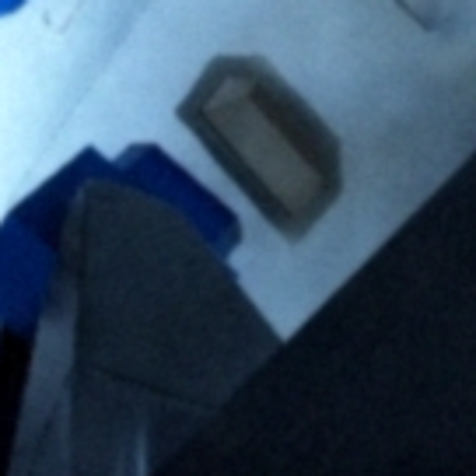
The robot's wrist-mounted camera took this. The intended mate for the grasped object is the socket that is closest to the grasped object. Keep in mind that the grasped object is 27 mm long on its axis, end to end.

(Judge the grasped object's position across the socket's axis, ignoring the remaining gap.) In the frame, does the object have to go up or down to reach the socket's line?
It has to go up in the frame.

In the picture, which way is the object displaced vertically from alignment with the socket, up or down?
Down

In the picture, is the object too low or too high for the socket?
It's too low in the picture.

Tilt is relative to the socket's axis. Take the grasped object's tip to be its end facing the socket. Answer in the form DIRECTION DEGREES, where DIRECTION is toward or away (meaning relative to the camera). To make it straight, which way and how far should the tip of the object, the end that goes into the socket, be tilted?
toward 4

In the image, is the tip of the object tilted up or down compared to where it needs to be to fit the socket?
up

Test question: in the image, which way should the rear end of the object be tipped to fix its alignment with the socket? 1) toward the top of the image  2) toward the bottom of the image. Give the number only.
1

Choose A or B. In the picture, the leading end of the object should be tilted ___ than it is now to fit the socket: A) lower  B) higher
A

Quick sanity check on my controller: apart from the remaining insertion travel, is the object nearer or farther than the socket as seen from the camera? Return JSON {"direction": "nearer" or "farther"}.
{"direction": "nearer"}
